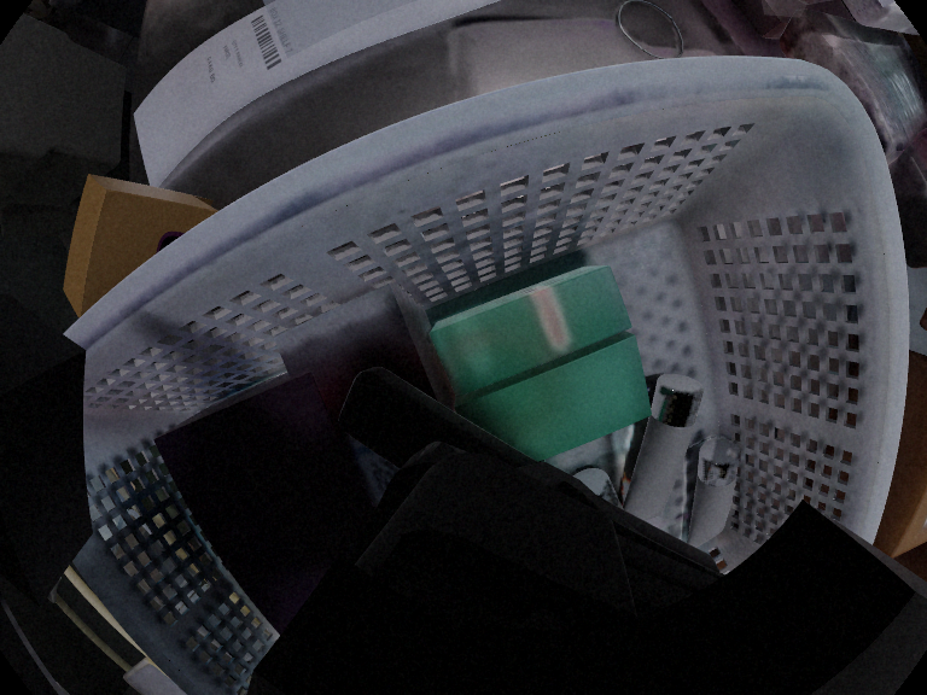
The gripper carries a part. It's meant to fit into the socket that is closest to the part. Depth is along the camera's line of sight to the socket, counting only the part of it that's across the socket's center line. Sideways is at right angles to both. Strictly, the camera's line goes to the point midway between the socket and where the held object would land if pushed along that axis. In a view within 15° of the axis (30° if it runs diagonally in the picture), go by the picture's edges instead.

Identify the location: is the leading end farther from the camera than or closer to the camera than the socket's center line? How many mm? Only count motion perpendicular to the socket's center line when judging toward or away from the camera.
3.2 mm closer

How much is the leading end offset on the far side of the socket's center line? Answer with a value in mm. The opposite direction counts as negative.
-3.2

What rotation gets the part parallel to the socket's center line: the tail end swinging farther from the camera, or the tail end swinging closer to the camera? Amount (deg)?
0°

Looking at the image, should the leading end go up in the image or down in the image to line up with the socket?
Down

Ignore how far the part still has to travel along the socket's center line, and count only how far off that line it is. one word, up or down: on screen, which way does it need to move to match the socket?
down
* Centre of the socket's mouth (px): (171, 260)
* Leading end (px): (353, 393)
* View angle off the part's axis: 71°
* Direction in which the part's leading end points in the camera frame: [-0.86, -0.49, 0.16]
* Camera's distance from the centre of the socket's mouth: 20.2 cm
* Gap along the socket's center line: 118.8 mm
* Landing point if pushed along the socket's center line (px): (169, 254)
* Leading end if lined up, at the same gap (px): (353, 399)
